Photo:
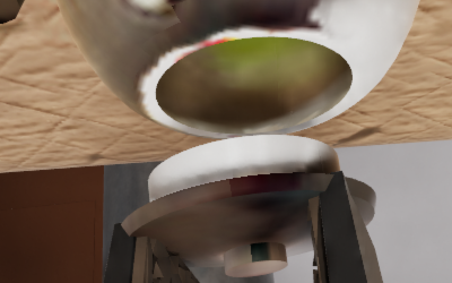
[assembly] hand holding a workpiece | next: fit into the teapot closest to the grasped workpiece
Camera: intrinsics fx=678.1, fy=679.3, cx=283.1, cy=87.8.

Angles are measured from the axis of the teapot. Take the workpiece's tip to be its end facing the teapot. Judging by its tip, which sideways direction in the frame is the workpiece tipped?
Left

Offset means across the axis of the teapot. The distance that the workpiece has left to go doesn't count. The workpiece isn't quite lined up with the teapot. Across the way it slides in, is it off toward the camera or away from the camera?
toward

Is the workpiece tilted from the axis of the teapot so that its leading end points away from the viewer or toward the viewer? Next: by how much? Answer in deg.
Toward, 1 degree

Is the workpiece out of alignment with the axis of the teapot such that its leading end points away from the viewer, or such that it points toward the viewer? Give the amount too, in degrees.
Toward, 1 degree

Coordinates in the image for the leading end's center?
[244, 174]

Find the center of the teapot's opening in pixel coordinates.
[255, 91]

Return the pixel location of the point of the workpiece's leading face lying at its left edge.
[149, 187]

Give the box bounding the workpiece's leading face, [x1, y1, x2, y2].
[147, 134, 338, 206]

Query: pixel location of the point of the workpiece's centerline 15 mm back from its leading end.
[254, 254]

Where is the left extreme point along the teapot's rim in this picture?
[156, 100]

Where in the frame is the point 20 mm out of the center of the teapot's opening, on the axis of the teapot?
[265, 184]

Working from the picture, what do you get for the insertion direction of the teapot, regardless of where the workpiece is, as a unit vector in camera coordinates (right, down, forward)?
[-0.11, -0.87, 0.48]

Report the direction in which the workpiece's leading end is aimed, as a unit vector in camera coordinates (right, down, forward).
[-0.15, -0.88, 0.45]

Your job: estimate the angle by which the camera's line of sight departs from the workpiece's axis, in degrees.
70 degrees
